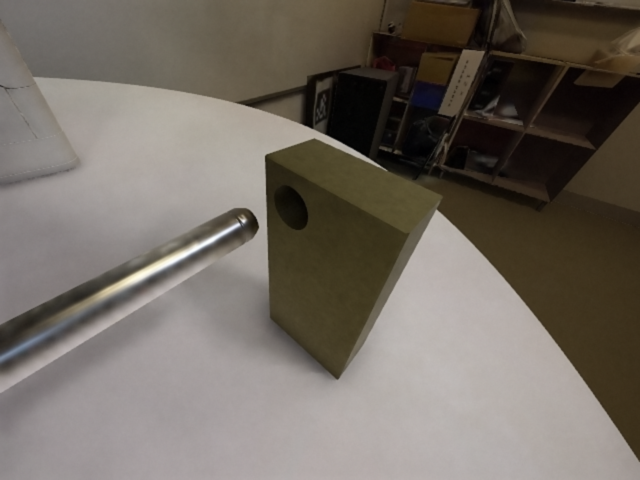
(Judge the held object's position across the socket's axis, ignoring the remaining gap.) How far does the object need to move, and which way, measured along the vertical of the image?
3 mm toward the bottom
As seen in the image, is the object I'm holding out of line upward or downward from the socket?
upward
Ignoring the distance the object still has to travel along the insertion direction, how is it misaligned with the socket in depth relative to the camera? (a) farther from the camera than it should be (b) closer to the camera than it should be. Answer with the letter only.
a
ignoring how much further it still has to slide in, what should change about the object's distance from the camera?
make it closer
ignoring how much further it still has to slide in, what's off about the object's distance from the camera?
it's too far
